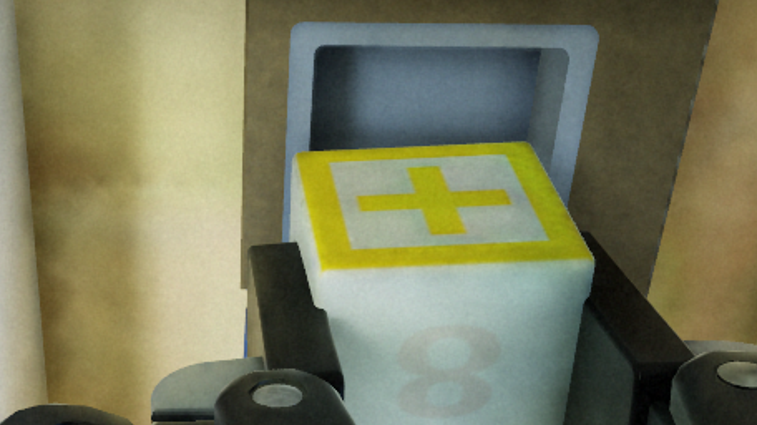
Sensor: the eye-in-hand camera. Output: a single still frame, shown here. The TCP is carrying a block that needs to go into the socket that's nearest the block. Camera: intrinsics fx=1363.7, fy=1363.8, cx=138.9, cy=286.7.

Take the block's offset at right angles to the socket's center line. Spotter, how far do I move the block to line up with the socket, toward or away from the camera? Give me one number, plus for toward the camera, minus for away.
+9.8 mm
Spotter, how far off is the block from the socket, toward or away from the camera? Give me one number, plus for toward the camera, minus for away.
-9.8 mm
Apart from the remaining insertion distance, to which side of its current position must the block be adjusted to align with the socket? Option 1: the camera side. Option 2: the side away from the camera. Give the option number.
1
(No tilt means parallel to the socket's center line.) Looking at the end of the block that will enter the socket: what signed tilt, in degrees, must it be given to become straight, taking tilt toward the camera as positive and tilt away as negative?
2°
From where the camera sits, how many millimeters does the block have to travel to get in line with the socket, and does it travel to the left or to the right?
4.5 mm, to the right
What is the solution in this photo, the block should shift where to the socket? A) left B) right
B
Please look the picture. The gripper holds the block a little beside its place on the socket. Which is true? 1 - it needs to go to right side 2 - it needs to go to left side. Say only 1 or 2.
1
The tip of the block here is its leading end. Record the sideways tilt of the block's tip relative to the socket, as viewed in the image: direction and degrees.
Left, 7°
